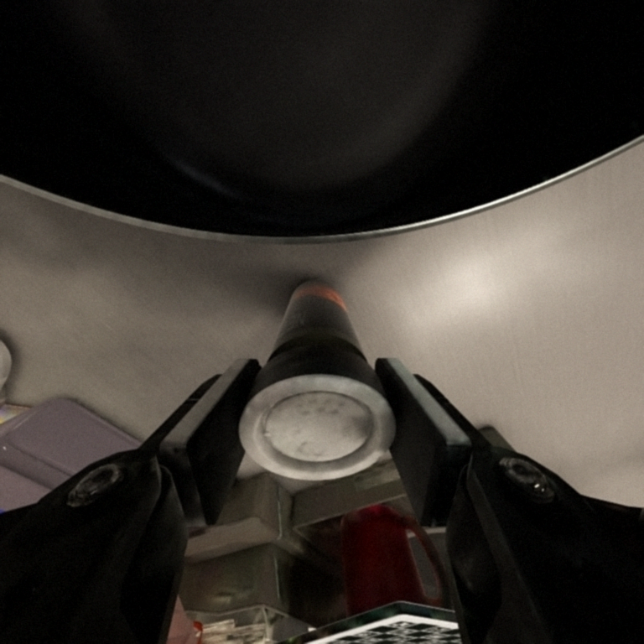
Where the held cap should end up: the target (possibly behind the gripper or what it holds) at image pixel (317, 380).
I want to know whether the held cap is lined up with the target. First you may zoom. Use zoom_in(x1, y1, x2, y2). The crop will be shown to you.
zoom_in(180, 320, 390, 530)
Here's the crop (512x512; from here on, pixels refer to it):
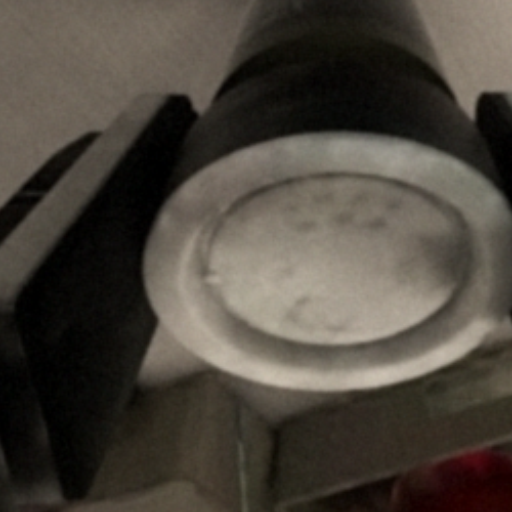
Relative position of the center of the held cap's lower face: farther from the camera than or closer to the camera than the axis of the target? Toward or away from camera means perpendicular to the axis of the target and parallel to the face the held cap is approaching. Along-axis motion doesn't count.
Closer
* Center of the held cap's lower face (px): (334,191)
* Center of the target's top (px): (335,147)
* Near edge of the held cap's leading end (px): (335,59)
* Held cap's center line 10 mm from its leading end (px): (335,262)
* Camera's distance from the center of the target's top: 7.8 cm
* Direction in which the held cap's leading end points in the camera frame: [-0.03, -0.44, 0.90]
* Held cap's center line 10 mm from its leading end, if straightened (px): (334,260)
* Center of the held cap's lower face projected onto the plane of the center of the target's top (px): (335,130)
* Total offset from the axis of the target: 3.2 mm
